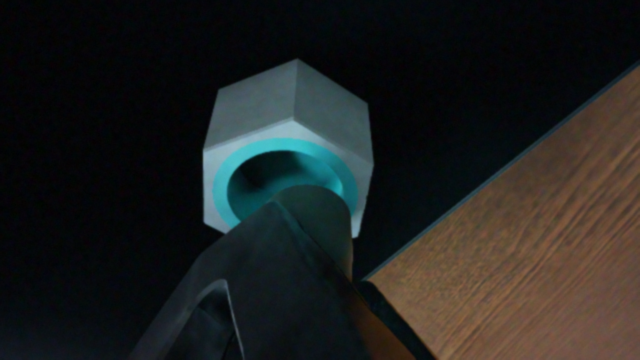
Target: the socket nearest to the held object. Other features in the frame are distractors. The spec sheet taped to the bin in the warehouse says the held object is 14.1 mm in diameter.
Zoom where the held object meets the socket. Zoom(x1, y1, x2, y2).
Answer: zoom(200, 110, 450, 360)
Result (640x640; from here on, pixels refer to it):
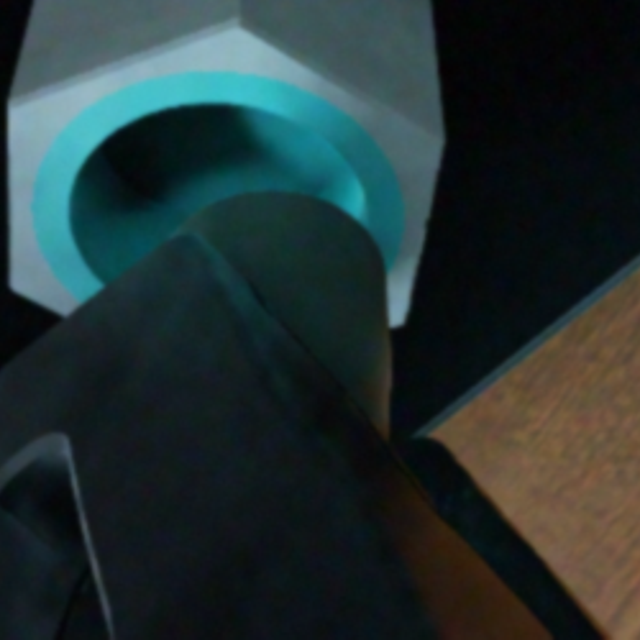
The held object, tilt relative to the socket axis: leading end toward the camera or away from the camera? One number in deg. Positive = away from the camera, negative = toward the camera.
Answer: 5
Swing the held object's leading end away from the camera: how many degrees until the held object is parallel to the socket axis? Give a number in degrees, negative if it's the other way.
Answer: -5
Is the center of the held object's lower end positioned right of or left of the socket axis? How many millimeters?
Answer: 4 mm right
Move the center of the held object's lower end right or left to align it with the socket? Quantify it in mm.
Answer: 4 mm left
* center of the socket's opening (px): (218, 222)
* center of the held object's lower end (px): (272, 277)
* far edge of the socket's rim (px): (214, 328)
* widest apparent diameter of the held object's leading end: 227 px
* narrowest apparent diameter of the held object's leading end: 178 px
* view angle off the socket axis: 41 degrees
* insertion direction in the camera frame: [0.01, -0.64, 0.77]
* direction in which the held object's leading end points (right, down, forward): [0.01, -0.57, 0.82]
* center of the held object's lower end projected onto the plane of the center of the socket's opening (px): (274, 224)
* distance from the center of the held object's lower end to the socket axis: 4 mm
